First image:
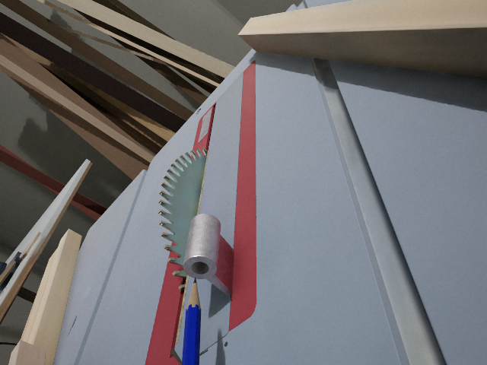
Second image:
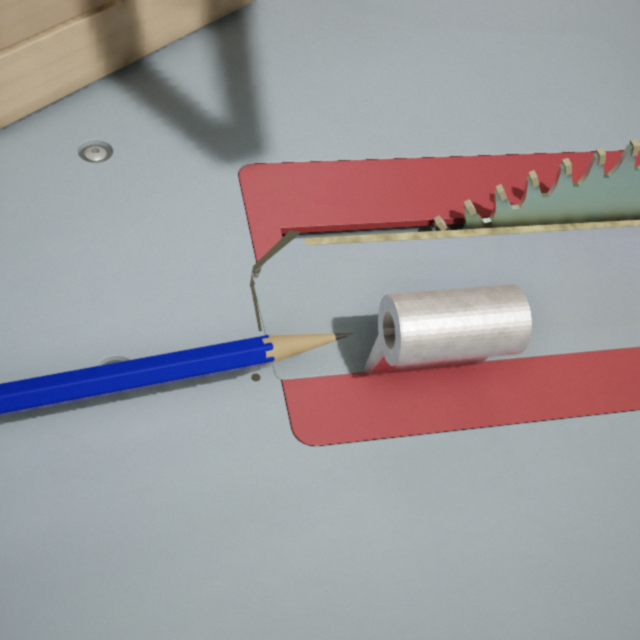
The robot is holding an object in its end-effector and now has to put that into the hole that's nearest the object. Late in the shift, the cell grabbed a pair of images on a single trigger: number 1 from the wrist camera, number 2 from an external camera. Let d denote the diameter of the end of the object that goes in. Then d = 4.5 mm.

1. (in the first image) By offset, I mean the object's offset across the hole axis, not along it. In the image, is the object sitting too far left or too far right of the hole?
Left
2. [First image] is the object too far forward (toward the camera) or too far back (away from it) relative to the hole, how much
too far forward, 4 mm
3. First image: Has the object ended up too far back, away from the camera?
No
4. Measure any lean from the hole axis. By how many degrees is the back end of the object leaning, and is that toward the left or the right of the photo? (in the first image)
3°, toward the right.
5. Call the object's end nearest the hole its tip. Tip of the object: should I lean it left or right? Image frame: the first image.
Right.
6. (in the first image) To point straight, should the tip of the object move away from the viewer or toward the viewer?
toward
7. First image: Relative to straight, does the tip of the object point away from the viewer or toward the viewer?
away
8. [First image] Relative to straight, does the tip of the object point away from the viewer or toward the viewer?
away
